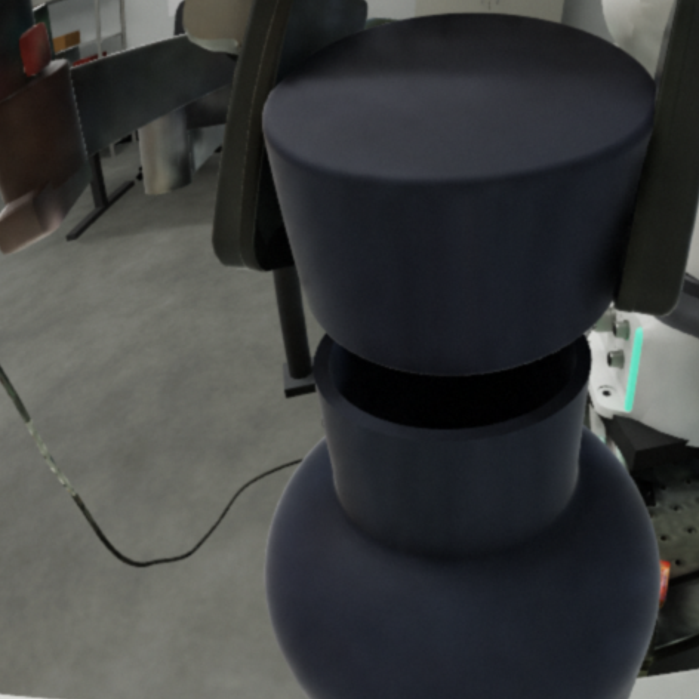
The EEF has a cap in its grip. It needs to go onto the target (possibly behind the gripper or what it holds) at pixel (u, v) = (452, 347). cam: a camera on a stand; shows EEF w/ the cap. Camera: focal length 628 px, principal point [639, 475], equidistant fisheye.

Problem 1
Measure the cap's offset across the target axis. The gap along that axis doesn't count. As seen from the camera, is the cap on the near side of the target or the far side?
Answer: far

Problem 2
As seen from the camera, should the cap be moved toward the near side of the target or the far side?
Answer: near

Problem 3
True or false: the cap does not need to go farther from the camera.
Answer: True

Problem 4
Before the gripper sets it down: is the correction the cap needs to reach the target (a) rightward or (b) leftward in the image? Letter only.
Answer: b

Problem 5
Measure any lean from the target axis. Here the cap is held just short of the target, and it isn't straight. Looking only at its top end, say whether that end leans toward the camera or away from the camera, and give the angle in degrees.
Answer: Toward the camera, 16°

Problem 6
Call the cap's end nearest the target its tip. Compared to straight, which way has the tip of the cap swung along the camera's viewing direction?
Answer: Away from the camera

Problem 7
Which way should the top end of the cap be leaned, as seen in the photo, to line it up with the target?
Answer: Right
